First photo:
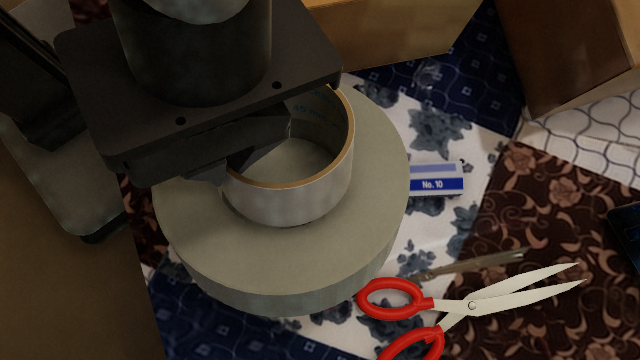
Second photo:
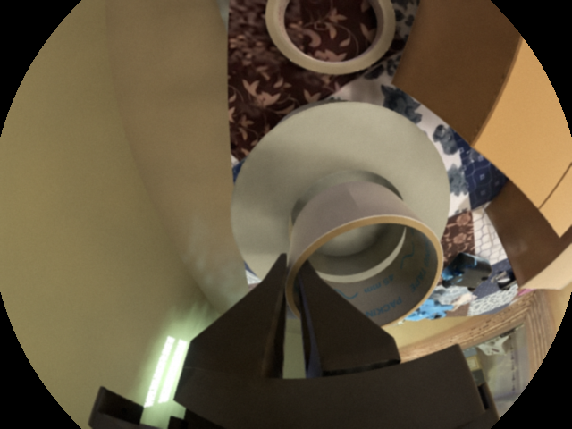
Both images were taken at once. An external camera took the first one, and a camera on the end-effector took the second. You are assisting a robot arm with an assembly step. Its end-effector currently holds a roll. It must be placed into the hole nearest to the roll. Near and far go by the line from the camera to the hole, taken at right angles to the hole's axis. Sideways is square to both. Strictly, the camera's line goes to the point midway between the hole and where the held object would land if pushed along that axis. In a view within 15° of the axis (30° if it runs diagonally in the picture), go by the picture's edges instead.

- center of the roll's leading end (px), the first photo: (285, 166)
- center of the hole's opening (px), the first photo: (281, 168)
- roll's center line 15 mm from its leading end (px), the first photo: (283, 153)
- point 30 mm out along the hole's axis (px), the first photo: (278, 143)
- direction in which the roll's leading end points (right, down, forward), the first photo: [0.01, 0.50, 0.86]
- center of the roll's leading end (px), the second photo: (353, 241)
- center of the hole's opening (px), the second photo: (350, 230)
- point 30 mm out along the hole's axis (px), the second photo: (359, 258)
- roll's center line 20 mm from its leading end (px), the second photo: (359, 260)
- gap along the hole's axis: 0.0076 m
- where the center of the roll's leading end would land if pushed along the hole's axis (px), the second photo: (351, 235)
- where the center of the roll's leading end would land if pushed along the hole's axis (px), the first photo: (286, 172)
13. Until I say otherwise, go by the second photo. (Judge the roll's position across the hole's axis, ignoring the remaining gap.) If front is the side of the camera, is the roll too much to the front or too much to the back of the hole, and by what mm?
Too much to the back, 4.2 mm.
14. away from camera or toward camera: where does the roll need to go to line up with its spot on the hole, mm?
toward camera, 4.2 mm
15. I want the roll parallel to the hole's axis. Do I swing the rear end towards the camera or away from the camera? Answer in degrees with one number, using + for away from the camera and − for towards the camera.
1
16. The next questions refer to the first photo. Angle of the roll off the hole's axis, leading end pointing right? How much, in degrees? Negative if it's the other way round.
1
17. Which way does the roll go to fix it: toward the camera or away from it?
Away from the camera, 3.3 mm.
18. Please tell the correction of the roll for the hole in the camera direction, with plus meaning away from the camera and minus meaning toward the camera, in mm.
+3.3 mm
